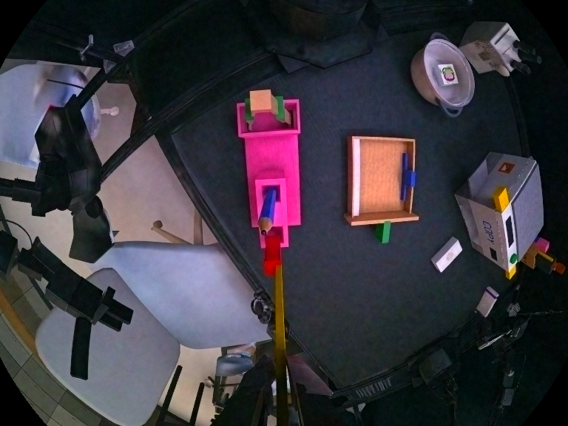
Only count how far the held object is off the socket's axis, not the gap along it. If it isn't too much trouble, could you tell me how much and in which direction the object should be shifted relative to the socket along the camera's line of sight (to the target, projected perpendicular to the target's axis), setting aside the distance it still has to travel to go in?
3 mm toward the camera
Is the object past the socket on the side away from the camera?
Yes
